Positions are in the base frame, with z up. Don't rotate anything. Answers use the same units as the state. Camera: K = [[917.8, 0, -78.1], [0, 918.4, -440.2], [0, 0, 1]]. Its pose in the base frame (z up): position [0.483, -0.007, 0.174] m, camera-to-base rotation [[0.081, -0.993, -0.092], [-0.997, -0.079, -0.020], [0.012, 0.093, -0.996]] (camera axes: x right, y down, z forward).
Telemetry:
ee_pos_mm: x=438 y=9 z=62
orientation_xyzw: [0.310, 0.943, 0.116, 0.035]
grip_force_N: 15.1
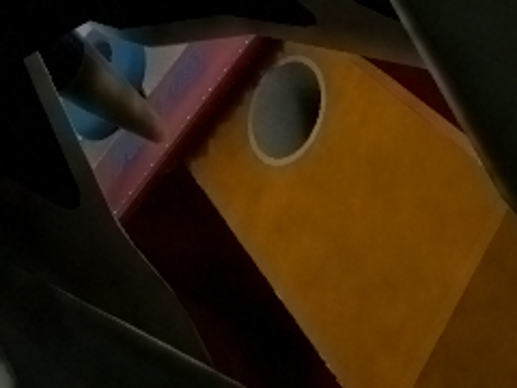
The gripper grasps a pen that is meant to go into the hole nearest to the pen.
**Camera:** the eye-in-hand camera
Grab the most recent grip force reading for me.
15.1 N
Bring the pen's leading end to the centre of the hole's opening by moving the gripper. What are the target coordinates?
x=438 y=-11 z=55
